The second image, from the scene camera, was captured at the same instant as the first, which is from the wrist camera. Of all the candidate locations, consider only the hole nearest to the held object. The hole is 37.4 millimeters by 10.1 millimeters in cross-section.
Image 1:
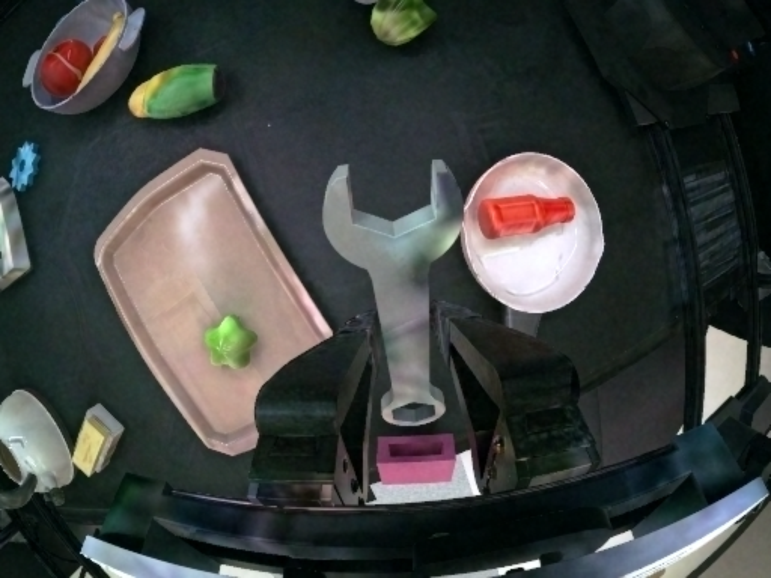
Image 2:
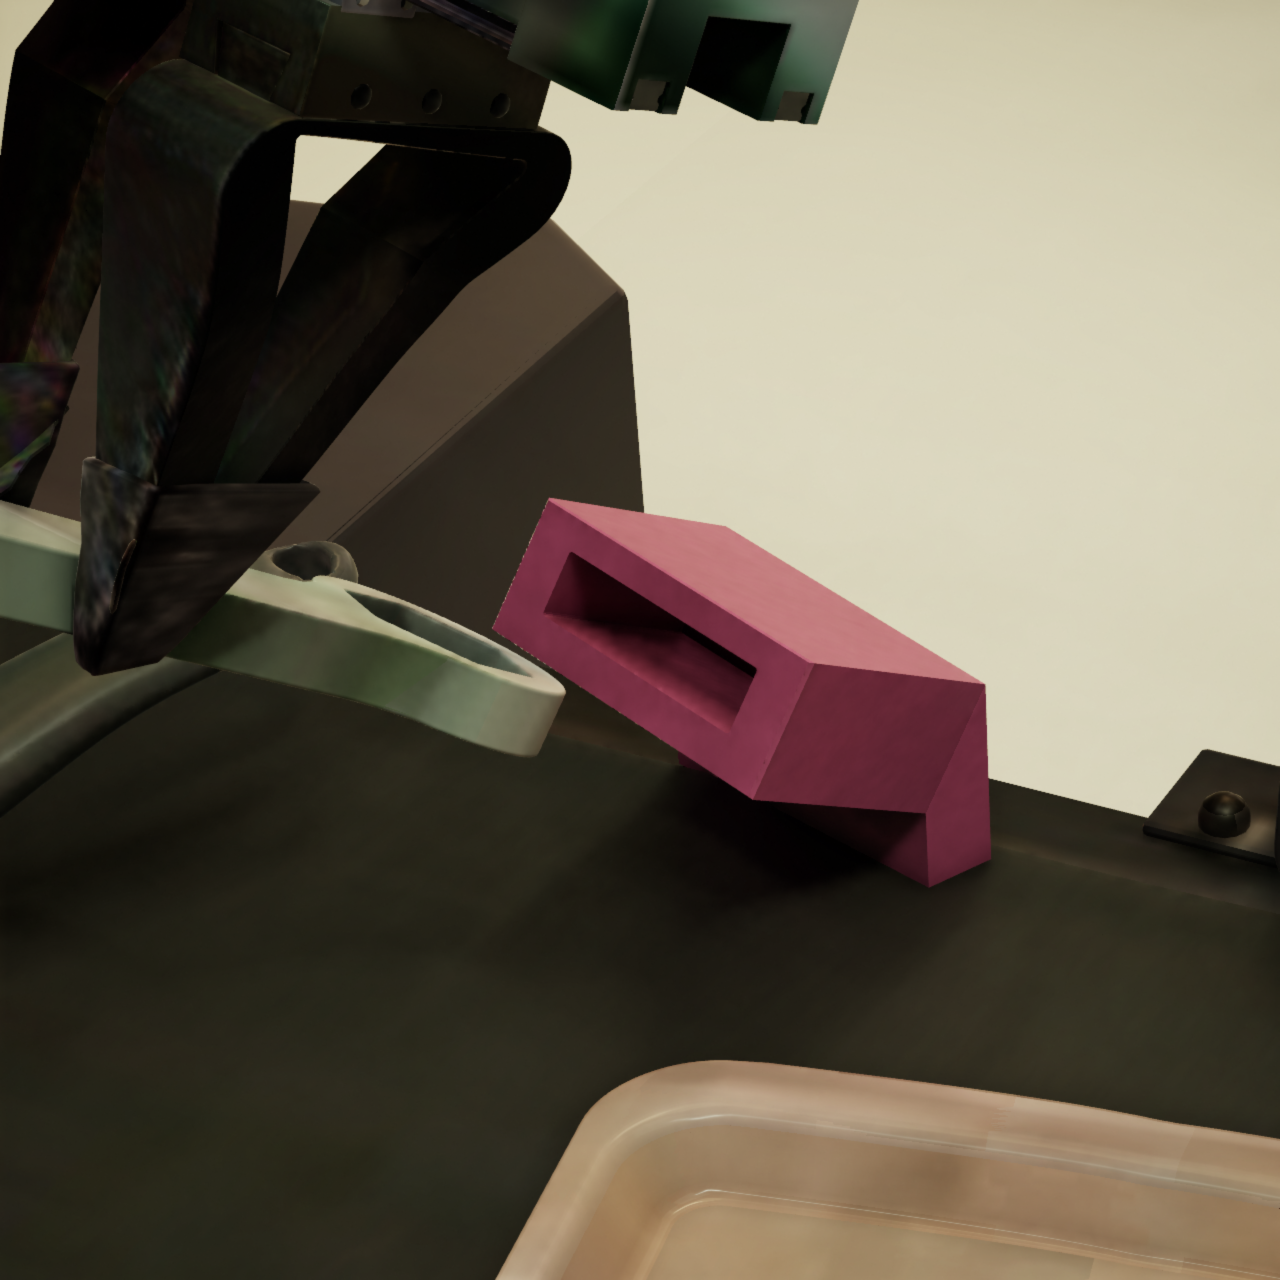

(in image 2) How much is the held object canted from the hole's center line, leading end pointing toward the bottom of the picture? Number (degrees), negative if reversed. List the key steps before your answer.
Leading end at (503, 685)
50 mm back along its center line: (279, 627)
If it were straight, that would be at (255, 659)
The difference has a component of 33.9 px toward the top of the picture
At about 7.95 px/mm, that's 33.9 / 7.95 = 4.3 mm
Its back end leans asin(4.3 / 50) = 5° that way, so its leading end points toward the bottom of the picture
Final answer: 5
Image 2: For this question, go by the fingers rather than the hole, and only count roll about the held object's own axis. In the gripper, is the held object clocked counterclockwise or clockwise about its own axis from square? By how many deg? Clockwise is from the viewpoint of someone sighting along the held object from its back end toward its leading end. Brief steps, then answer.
Across its leading end, its midline runs from (488, 717) to (517, 653)
Square in the fingers, that would run from (488, 716) to (518, 654)
So it's rolled about 1° counterclockwise
Final answer: Counterclockwise, 1 degree
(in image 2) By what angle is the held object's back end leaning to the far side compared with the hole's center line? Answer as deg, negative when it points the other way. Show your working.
If it were straight, the held object would be seen about 39° from end-on
It's seen about 35° from end-on
Its back end leans 39 - 35 = 4° to the near side, so its leading end points to the far side
Final answer: -4
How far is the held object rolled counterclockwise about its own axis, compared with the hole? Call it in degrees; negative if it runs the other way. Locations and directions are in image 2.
3
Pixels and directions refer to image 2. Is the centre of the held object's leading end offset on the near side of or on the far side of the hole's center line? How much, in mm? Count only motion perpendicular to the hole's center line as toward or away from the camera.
Far side, 2.5 mm
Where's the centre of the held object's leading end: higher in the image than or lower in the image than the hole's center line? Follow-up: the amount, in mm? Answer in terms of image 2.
Lower, 8.3 mm
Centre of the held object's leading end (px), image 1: (414, 418)
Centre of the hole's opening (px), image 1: (416, 449)
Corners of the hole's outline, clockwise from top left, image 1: (388, 444), (443, 441), (444, 454), (388, 457)
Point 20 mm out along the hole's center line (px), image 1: (416, 436)
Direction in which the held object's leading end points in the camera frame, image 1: [0.10, 0.72, 0.69]
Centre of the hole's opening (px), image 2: (648, 641)
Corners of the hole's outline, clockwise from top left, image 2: (570, 550), (757, 668), (728, 734), (542, 614)
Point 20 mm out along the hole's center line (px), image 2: (559, 630)
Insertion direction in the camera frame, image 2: [0.60, 0.07, 0.80]
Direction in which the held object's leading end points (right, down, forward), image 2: [0.54, 0.15, 0.83]
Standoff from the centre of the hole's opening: 27.7 mm
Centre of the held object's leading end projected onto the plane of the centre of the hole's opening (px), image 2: (627, 698)
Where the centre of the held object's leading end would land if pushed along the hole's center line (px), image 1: (414, 438)
